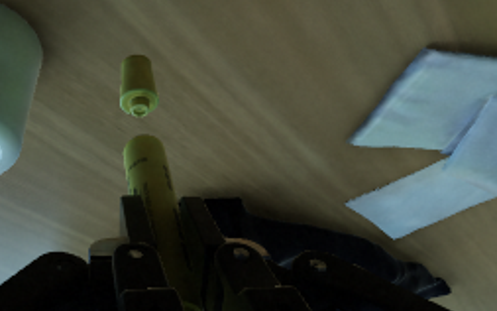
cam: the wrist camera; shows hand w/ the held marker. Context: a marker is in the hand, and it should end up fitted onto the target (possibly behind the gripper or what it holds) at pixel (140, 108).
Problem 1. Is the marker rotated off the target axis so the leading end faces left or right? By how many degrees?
Left, 3 degrees

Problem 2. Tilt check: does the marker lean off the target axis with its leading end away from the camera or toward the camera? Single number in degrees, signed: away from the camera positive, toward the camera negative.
+22

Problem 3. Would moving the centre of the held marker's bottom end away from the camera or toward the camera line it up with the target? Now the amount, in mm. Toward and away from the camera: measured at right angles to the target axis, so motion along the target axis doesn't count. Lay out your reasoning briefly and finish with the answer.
Leading end at [143, 151], target at [140, 108]
Gap along the axis ≈ 24.5 mm
Pushed straight on, it lands at [140, 108]
Its miss has a component of 0.6 px away from the camera
Scale that way ≈ 1.41 px/mm
Offset = 0.6 / 1.41 = 0.4 mm
=> Toward, 0.4 mm

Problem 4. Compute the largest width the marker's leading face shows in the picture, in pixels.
41 px

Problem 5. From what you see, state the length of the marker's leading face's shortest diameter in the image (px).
35 px

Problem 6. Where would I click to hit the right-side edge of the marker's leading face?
[164, 148]

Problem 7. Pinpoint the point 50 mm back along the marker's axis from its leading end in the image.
[158, 225]

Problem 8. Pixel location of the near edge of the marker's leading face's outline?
[141, 133]

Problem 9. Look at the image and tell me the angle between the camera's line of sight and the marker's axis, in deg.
32 degrees
